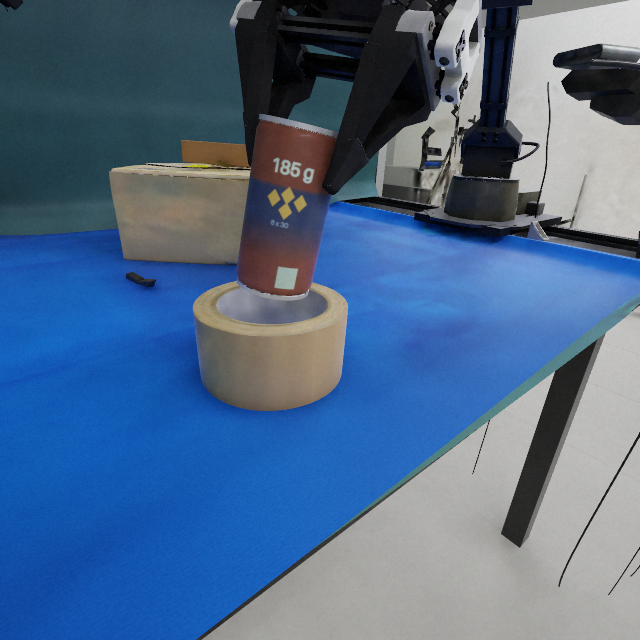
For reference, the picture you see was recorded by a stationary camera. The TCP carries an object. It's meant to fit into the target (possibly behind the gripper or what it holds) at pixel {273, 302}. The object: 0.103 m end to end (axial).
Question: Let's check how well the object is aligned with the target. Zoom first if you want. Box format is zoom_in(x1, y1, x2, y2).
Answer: zoom_in(70, 60, 430, 420)
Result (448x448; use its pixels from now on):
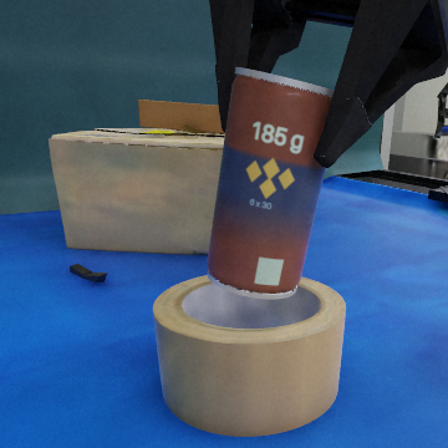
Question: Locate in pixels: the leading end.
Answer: (252, 280)
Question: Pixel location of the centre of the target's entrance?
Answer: (252, 301)
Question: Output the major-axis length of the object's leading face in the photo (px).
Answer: 90
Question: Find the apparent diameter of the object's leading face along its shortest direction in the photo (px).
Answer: 30
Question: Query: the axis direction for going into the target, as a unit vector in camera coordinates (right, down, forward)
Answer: [-0.04, 0.91, 0.41]
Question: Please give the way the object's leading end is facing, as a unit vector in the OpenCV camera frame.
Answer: [-0.22, 0.89, 0.39]
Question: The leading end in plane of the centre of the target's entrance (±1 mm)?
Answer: No
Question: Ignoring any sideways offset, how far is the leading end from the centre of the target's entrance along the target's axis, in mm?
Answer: 11.9 mm
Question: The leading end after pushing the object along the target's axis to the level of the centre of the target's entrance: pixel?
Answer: (252, 300)
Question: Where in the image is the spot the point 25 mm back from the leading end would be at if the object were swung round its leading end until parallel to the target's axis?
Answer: (252, 236)
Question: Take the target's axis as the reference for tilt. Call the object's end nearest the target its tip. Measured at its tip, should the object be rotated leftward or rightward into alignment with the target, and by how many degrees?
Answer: Rightward, 10.0°
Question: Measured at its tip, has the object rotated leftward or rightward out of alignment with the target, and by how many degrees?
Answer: Leftward, 10.0°
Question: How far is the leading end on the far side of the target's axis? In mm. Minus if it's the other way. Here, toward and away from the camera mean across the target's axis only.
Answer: +1.2
